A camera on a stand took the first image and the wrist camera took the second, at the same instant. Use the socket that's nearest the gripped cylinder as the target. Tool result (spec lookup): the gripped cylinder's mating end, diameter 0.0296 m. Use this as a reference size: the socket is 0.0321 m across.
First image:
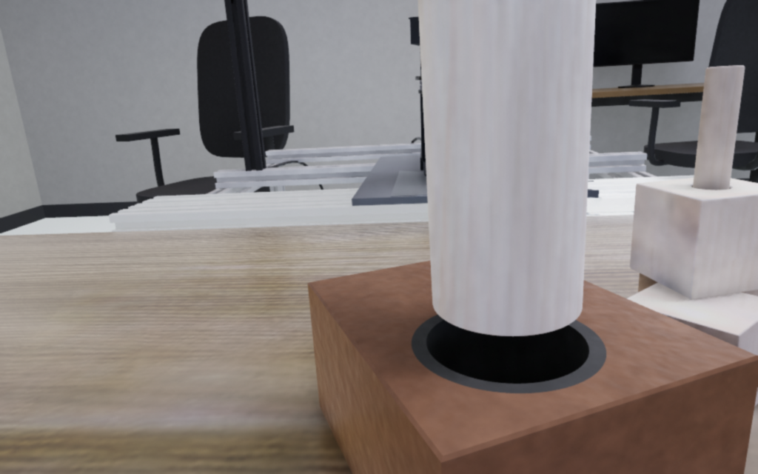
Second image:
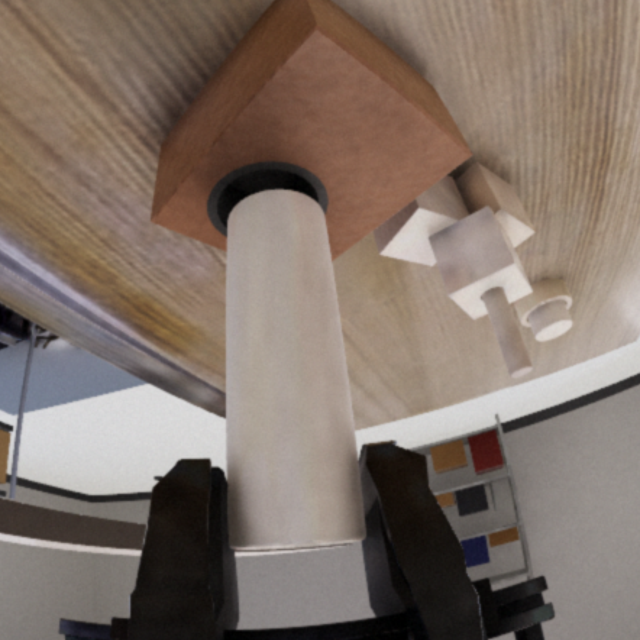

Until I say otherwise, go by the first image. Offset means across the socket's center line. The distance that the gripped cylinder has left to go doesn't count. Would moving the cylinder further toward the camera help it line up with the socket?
Yes
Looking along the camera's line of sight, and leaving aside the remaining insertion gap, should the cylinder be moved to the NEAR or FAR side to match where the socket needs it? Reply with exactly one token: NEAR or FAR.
NEAR
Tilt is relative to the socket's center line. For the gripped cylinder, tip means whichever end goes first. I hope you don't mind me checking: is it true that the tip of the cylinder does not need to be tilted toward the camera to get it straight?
No
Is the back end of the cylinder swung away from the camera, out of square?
No
